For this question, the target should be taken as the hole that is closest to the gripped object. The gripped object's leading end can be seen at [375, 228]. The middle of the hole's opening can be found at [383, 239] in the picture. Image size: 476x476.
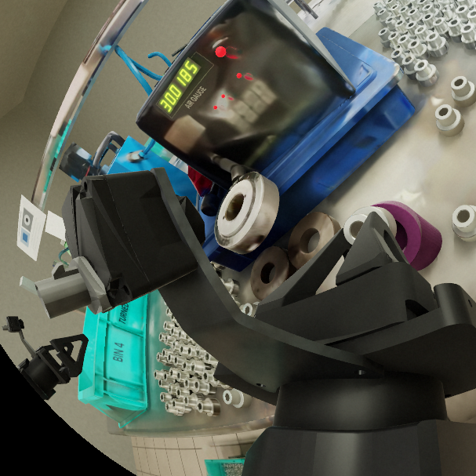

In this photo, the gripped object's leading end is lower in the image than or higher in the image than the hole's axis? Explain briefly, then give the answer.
Leading end at [375, 228], hole at [383, 239]
Gap along the axis ≈ 7.1 mm
Pushed straight in, it lands at [377, 227]
Its miss has a component of 12.4 px toward the top of the picture
Scale that way ≈ 1.42 px/mm
Offset = 12.4 / 1.42 = 8.7 mm
Answer: Higher
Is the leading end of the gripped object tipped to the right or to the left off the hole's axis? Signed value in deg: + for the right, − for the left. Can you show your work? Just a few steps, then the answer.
Leading end at [375, 228]
20 mm back along its center line: [362, 230]
If it were straight, that would be at [369, 234]
The difference has a component of 7.1 px to the left
At about 1.67 px/mm, that's 7.1 / 1.67 = 4.3 mm
Its rear end leans asin(4.3 / 20) = 12° that way, so its leading end points to the right
Answer: 12
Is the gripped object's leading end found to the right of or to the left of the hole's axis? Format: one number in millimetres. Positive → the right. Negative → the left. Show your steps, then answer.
Leading end at [375, 228], hole at [383, 239]
Gap along the axis ≈ 7.1 mm
Pushed straight in, it lands at [377, 227]
Its miss has a component of 6.8 px to the left
Scale that way ≈ 1.47 px/mm
Offset = 6.8 / 1.47 = 4.6 mm
Answer: -4.6
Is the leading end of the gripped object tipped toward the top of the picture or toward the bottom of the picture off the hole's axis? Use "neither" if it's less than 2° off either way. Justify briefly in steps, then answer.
Leading end at [375, 228]
20 mm back along its center line: [362, 230]
If it were straight, that would be at [369, 234]
The difference has a component of 3.7 px toward the top of the picture
At about 1.64 px/mm, that's 3.7 / 1.64 = 2.3 mm
Its rear end leans asin(2.3 / 20) = 7° that way, so its leading end points toward the bottom of the picture
Answer: Down
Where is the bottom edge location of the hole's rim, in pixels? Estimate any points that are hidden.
[383, 261]
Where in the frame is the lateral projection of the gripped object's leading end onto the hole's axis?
[382, 241]
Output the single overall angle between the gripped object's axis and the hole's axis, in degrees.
14°
